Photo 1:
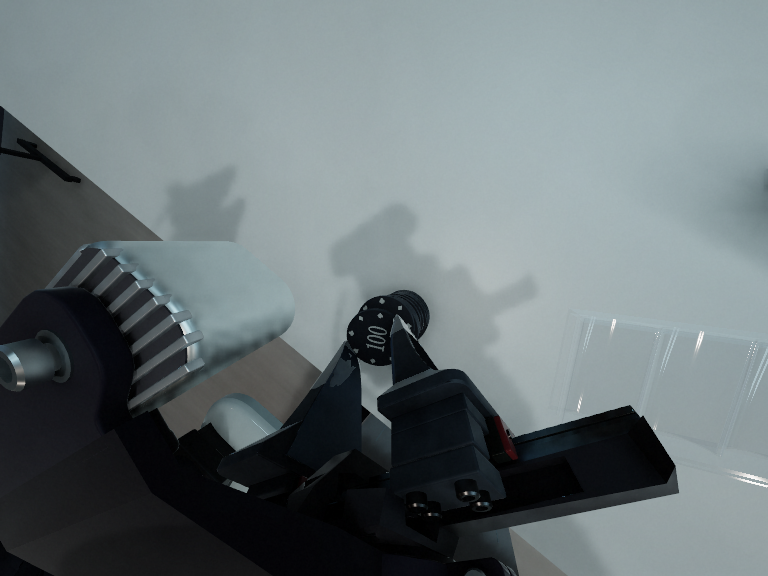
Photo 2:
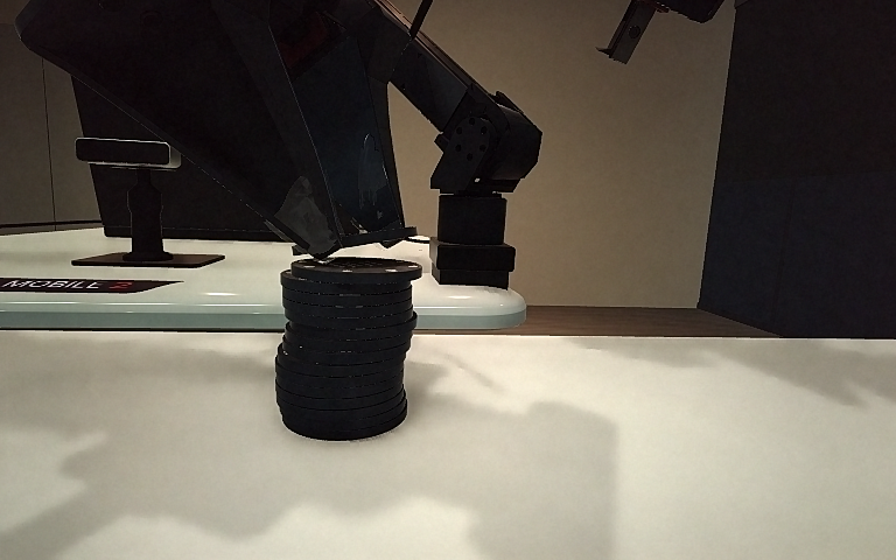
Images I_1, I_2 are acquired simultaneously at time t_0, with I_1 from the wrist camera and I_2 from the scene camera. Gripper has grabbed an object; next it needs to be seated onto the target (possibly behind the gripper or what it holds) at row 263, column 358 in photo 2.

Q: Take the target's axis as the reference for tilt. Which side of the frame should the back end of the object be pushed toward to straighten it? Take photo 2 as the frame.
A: Right
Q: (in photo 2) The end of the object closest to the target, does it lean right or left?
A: It leans right.
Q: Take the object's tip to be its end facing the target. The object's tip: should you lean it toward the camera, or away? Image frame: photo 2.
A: away
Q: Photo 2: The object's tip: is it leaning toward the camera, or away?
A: toward
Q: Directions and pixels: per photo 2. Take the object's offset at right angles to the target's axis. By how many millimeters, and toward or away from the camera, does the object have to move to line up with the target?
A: 6 mm toward the camera.
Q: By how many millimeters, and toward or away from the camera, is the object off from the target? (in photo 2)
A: 6 mm away from the camera.
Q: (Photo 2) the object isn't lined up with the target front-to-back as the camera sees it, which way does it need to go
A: forward, toward the camera
